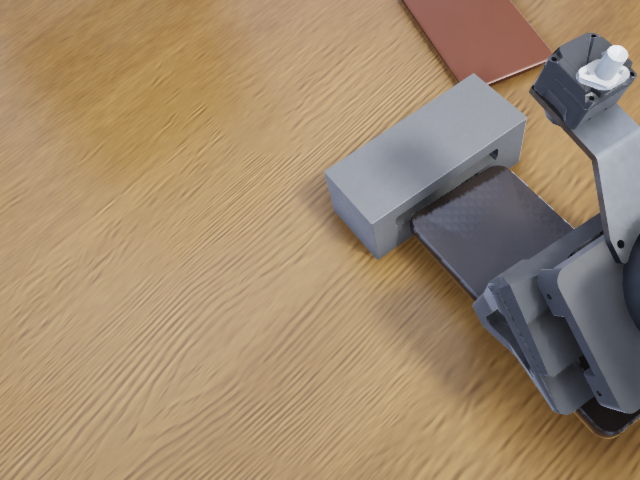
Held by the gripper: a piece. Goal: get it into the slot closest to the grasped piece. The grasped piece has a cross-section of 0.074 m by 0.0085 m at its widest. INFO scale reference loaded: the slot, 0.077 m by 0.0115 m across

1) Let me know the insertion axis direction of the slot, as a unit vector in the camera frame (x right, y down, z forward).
[-0.56, -0.67, 0.48]
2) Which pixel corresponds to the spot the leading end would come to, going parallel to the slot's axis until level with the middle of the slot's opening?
(450, 190)
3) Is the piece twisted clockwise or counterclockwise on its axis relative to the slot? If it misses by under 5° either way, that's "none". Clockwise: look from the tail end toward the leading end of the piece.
clockwise
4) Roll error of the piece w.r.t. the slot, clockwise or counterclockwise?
clockwise
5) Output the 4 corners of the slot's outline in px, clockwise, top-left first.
(395, 218), (498, 147), (497, 158), (396, 228)
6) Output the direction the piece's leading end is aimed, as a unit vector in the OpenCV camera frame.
[-0.55, -0.69, 0.47]
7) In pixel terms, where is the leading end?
(452, 192)
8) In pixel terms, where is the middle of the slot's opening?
(447, 187)
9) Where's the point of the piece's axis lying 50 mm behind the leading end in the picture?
(510, 250)
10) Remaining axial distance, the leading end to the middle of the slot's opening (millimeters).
1.8 mm
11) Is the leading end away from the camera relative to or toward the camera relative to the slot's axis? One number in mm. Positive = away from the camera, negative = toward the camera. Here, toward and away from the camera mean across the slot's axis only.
5.2
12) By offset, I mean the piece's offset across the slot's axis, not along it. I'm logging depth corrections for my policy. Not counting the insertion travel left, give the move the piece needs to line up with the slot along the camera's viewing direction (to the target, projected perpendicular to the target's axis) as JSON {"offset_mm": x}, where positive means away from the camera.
{"offset_mm": -5.2}
